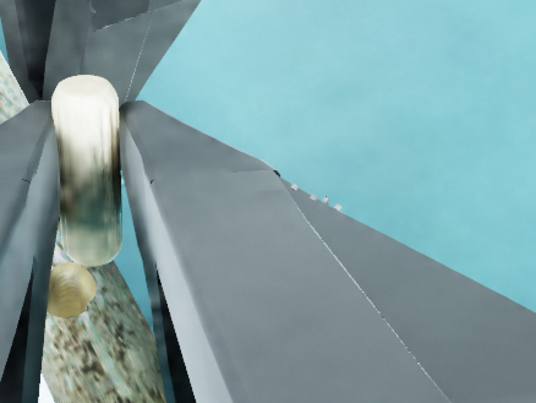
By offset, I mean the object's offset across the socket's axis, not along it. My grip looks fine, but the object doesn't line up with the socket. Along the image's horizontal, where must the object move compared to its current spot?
To the left of it.

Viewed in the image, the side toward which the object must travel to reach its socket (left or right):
Left

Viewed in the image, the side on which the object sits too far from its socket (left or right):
Right

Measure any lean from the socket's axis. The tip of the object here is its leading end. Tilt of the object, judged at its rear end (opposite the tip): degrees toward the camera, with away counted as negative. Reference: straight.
-25°
